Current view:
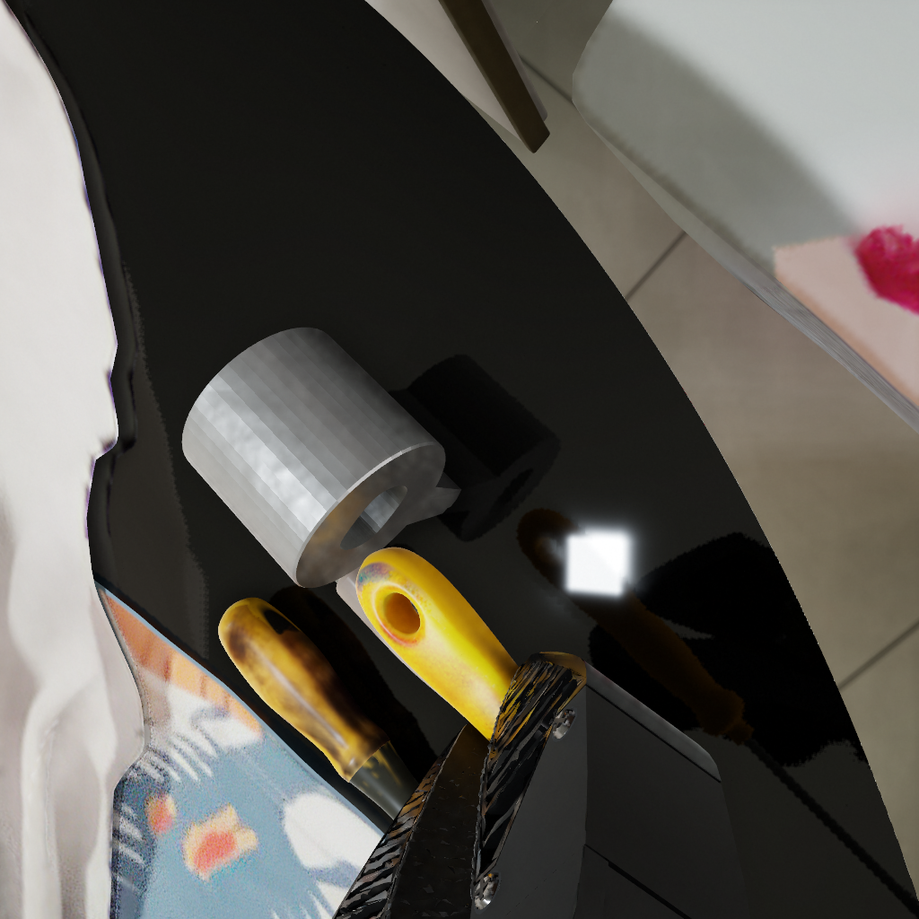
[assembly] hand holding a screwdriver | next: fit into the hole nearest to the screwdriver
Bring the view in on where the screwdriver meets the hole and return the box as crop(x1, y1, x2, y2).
crop(210, 400, 570, 760)
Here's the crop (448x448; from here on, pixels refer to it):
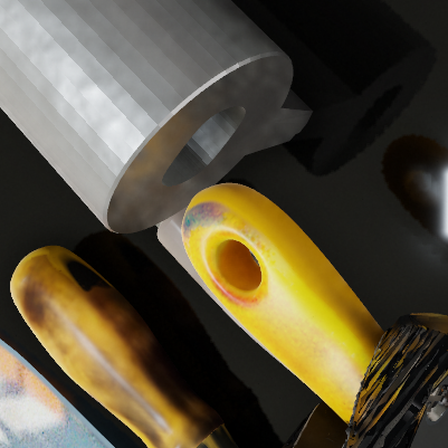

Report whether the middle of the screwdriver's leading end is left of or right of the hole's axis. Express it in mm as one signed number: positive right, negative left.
-7.2

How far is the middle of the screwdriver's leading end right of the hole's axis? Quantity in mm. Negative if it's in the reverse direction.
-7.2

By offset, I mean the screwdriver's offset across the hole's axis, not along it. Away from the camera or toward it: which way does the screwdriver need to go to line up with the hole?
away

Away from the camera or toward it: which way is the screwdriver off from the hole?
toward

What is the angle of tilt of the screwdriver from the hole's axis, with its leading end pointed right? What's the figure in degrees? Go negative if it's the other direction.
0

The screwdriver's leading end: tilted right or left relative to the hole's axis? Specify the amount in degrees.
0°

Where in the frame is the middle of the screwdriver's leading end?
(196, 194)

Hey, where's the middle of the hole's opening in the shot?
(204, 146)

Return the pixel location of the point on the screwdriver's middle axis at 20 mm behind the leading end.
(268, 273)

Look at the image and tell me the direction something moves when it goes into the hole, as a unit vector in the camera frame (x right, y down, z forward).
[-0.68, -0.67, 0.30]

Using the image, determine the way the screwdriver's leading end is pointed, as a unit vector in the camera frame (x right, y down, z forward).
[-0.68, -0.68, 0.29]

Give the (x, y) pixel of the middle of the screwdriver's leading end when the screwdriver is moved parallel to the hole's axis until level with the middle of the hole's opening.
(172, 169)

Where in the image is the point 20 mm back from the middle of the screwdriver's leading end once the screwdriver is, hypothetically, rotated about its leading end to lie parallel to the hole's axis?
(269, 272)
